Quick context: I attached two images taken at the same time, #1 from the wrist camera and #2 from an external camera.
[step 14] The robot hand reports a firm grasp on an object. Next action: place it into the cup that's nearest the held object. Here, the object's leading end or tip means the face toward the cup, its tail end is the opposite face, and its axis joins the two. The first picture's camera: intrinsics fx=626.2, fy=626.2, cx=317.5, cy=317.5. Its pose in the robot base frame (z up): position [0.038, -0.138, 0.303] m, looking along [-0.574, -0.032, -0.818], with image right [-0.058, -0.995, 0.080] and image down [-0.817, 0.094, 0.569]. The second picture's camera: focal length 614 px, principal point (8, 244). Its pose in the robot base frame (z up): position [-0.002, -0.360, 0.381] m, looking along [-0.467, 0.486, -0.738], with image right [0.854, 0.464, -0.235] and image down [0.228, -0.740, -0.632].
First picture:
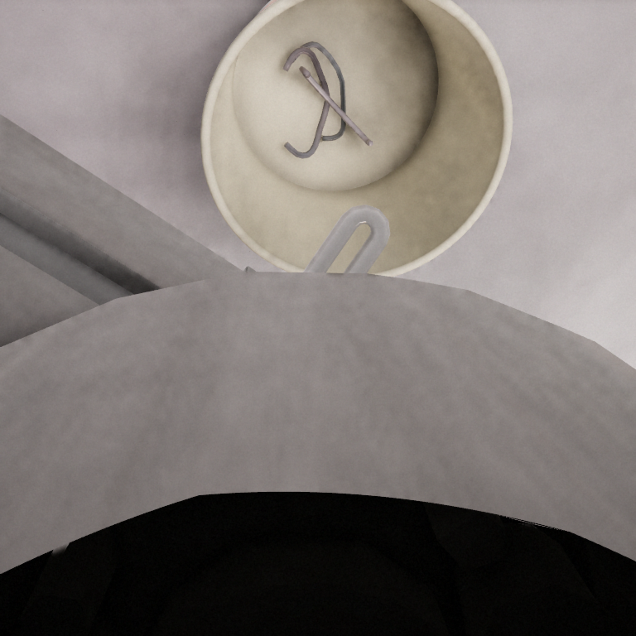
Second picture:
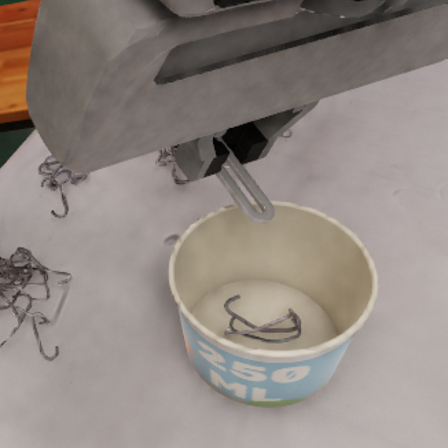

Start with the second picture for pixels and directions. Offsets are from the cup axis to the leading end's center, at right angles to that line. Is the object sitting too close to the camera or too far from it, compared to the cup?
Too far
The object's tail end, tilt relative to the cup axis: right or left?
Right
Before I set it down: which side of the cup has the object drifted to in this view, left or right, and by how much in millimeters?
Left, 21 millimeters
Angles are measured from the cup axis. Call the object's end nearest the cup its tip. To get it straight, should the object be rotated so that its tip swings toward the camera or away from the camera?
Toward the camera
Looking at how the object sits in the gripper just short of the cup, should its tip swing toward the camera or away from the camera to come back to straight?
Its tip should swing 5° toward the camera.
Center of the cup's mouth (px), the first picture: (358, 151)
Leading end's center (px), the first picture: (313, 300)
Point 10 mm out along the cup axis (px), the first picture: (363, 164)
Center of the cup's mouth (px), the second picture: (268, 269)
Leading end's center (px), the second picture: (229, 175)
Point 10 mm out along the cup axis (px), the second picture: (269, 257)
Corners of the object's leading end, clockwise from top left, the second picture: (185, 134), (208, 127), (277, 218), (252, 228)
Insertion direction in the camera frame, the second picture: [0.24, 0.63, 0.74]
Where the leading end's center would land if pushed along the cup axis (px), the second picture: (227, 231)
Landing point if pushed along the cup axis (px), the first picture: (304, 230)
